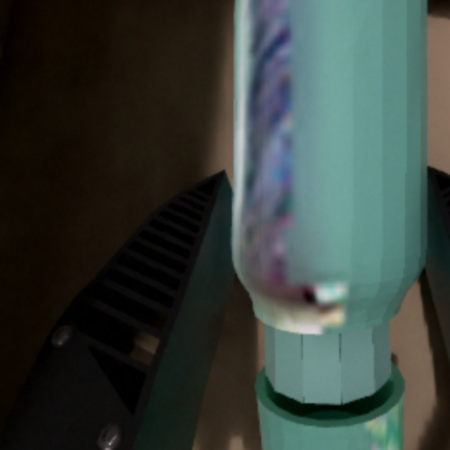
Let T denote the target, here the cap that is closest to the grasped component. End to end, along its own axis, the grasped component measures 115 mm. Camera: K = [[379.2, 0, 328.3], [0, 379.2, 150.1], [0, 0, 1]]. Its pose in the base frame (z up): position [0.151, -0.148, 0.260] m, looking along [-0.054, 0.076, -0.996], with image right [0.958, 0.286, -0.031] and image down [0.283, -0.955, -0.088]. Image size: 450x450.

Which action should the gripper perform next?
It's lined up and straight, so push it straight in.

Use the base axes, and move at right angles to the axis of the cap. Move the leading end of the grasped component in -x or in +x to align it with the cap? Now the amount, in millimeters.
+x, 0.1 mm

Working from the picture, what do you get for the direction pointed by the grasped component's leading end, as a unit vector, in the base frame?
[0.31, -0.95, -0.04]

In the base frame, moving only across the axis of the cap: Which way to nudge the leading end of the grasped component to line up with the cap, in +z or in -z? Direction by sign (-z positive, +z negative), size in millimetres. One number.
-0.1

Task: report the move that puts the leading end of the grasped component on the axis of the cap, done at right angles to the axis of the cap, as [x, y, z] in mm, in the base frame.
[0.1, 0.0, 0.1]
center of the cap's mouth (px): [329, 377]
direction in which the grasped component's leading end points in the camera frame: [0.02, 1.00, -0.05]
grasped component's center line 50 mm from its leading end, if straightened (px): [326, 184]
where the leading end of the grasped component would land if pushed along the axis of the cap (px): [329, 377]
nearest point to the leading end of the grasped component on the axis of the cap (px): [329, 366]
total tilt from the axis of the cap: 1°
